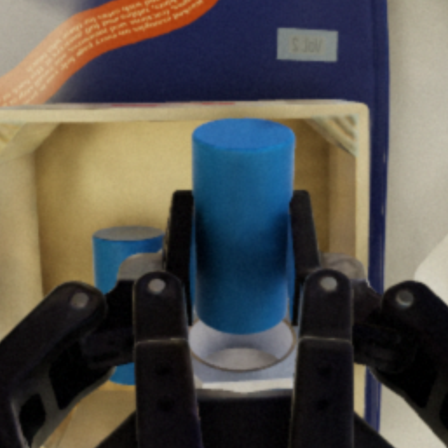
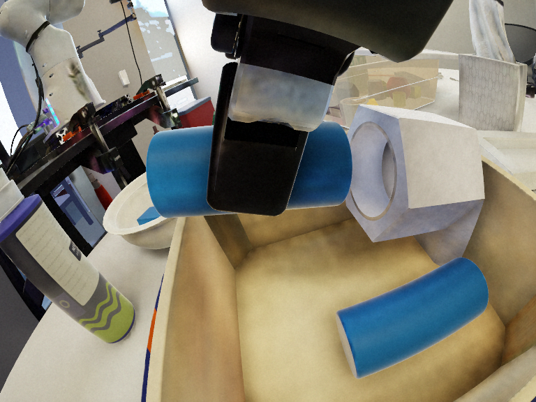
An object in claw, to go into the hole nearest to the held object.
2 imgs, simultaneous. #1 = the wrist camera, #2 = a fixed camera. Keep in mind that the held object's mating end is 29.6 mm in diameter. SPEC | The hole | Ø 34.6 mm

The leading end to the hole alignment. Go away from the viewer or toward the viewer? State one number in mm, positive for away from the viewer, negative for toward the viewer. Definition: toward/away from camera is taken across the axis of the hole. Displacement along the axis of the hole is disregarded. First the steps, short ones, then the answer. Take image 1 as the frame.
Image 1: leading end at (241, 309), hole at (240, 337)
Image 2: leading end at (335, 163), hole at (367, 171)
Let g be the gap along the axis, d the offset away from image 1's camera, and s the offset to the right in image 1
s ≈ 0.2 mm
In image 1 it looks 9.1 mm out along the axis: 0.8 g + 0.6 d = 9.1
In image 2 it looks -3.2 mm across the axis (down is positive): 0.87 d - 0.49 s = -3.2
Solving: g = 14.0 mm, d = -3.6 mm
Final answer: 3.6

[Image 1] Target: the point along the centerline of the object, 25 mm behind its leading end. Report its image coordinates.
(241, 241)

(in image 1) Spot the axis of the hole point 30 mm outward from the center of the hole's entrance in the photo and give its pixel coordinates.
(240, 261)

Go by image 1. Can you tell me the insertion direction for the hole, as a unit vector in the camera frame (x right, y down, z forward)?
[0.00, 0.97, 0.23]

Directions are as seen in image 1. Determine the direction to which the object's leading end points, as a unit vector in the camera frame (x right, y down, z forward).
[-0.01, 0.97, 0.22]

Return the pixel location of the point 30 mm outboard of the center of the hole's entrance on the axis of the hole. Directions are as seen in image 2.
(290, 174)

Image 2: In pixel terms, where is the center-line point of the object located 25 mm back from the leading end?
(264, 166)

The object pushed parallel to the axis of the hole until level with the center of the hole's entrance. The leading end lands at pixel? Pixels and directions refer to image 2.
(369, 162)

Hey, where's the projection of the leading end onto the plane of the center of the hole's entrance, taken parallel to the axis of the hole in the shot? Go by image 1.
(241, 343)
